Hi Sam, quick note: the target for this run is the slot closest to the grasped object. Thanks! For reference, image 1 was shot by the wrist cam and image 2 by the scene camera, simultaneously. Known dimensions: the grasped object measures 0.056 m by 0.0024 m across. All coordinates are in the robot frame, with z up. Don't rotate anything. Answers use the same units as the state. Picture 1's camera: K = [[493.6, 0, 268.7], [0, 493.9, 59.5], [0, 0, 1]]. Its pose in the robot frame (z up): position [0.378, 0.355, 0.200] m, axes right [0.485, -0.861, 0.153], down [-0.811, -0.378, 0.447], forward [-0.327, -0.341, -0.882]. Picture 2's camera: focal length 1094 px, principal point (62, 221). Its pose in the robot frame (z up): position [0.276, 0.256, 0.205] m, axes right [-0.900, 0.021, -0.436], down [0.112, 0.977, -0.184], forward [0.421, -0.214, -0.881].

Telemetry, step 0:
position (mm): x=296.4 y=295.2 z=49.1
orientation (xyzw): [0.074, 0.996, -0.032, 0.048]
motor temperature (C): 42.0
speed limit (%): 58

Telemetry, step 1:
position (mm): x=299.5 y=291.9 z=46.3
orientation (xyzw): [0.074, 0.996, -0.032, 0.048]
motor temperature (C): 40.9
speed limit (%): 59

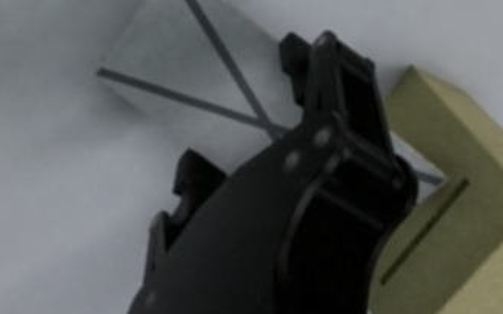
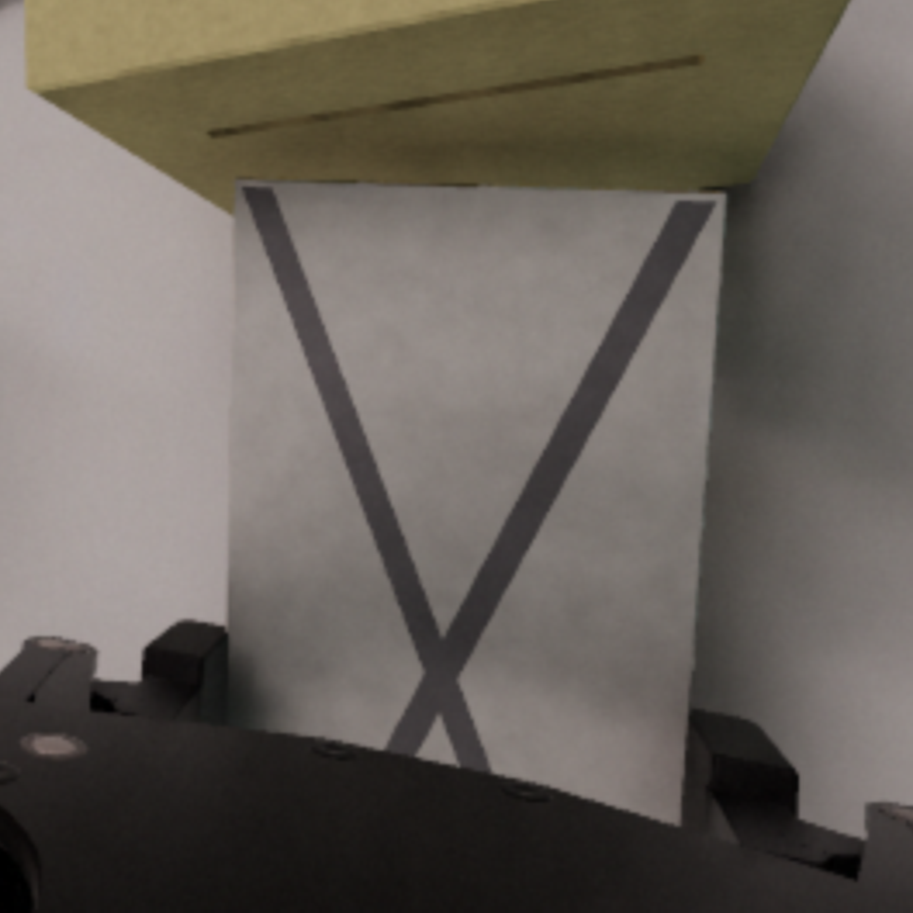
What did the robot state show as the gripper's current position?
x=299.5 y=291.9 z=46.3
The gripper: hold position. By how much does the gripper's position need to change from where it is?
x=0.0 y=0.0 z=0.0
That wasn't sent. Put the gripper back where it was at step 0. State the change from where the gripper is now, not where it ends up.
x=-3.1 y=3.3 z=2.8
